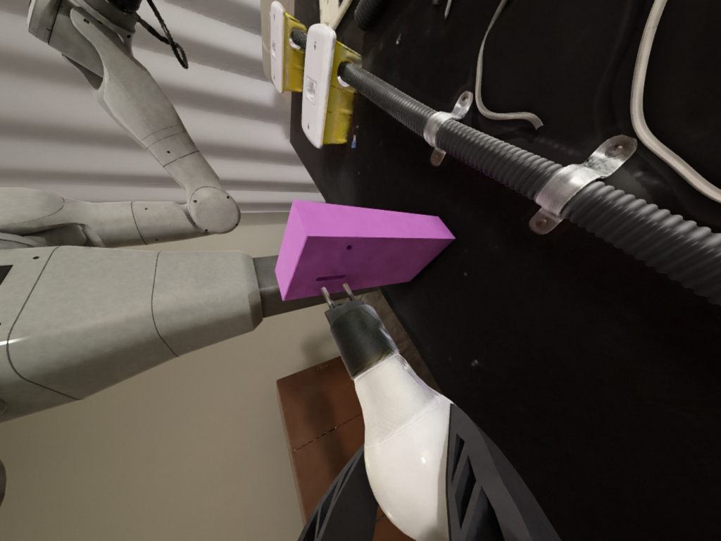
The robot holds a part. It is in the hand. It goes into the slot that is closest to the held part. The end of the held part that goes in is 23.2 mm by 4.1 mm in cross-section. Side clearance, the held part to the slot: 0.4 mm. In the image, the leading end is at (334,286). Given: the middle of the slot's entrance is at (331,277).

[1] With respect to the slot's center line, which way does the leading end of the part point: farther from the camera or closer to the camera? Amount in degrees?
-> 1 degree farther
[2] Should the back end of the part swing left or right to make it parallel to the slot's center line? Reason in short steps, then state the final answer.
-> Leading end at (334,286)
50 mm back along its center line: (366,348)
If it were straight, that would be at (360,351)
The difference has a component of 7.0 px right
At about 1.58 px/mm, that's 7.0 / 1.58 = 4.4 mm
Its back end leans asin(4.4 / 50) = 5° that way, so its leading end points left
Answer: left
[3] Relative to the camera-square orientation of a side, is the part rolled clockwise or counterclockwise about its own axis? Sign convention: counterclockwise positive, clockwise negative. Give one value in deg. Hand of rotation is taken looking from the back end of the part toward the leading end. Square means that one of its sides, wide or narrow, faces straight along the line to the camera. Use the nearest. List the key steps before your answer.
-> Across its leading end, its midline runs from (320,288) to (346,283)
Square to the camera, that would run from (320,293) to (347,279)
So it's rolled about 35° clockwise
Answer: -35
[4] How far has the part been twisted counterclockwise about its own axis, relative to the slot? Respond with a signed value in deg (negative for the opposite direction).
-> -2
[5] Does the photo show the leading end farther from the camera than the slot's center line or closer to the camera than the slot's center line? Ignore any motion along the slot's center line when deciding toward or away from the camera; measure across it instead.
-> farther
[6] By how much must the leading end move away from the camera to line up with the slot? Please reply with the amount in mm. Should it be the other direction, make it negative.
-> -7.2
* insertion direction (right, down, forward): [-0.39, -0.81, 0.44]
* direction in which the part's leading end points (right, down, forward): [-0.47, -0.76, 0.45]
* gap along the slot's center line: 3.5 mm
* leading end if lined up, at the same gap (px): (332,281)
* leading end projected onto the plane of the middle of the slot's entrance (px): (332,282)
